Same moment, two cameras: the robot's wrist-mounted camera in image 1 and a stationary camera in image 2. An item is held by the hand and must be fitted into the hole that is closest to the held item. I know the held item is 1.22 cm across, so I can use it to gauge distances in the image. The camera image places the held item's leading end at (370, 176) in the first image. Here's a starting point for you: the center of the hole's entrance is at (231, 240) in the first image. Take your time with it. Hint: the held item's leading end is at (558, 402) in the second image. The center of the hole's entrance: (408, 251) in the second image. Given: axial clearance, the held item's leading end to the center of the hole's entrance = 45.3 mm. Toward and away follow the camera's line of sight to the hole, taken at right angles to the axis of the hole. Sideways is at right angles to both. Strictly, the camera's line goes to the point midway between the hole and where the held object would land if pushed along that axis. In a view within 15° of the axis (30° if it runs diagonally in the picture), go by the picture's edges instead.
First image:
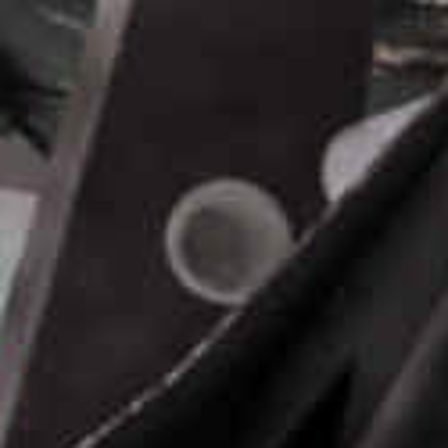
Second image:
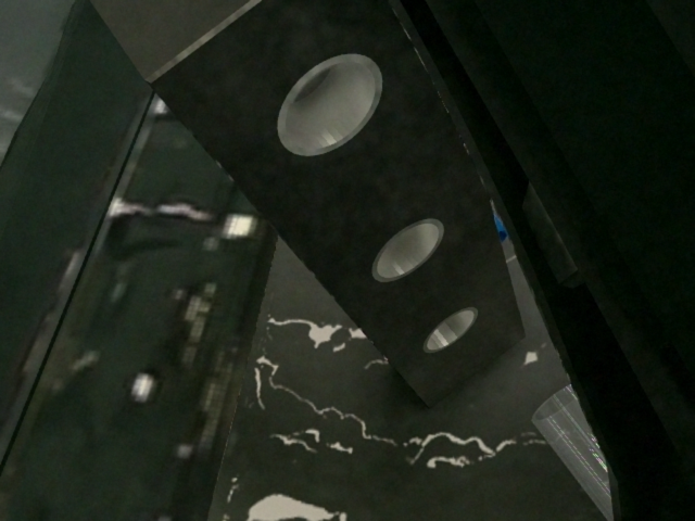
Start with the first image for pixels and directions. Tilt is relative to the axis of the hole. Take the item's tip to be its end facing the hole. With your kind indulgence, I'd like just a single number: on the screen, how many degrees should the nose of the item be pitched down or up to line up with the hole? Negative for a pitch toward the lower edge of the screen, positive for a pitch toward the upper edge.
-3°
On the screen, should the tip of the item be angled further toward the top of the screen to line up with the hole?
No
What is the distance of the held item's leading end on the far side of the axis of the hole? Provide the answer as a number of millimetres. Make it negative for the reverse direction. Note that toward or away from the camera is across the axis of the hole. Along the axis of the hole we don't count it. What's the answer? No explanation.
-4
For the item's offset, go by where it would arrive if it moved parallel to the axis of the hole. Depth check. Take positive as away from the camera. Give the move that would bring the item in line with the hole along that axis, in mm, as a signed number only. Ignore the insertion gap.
+4
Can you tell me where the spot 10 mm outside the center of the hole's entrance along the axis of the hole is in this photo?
(261, 226)
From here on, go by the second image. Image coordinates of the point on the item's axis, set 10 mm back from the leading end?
(594, 446)
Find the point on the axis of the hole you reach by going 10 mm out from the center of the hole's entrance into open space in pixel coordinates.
(435, 283)
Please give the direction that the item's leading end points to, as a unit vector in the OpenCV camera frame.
[-0.48, -0.69, 0.53]
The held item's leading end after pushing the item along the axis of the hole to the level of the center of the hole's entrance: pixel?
(418, 237)
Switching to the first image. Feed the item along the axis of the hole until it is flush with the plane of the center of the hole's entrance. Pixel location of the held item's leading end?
(206, 250)
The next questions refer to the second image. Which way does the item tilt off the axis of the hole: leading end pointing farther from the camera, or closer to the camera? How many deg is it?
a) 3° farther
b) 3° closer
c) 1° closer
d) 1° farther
a
